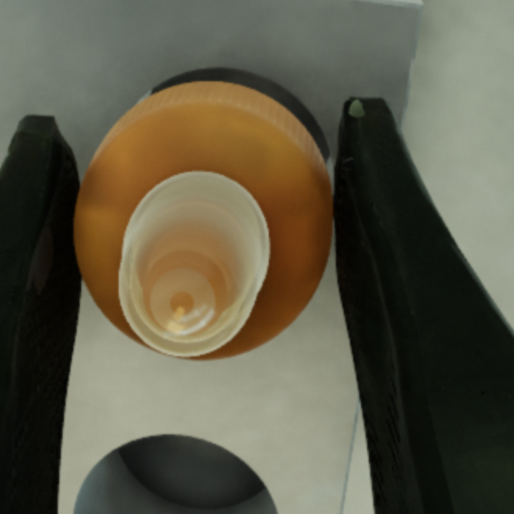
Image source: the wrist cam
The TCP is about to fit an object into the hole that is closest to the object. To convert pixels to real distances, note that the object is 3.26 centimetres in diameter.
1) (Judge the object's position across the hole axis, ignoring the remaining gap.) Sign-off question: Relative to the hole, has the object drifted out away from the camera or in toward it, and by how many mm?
In toward the camera, 2.0 mm

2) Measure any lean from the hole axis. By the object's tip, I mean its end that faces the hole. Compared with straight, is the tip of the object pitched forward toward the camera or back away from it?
The tip is pitched back away from the camera.
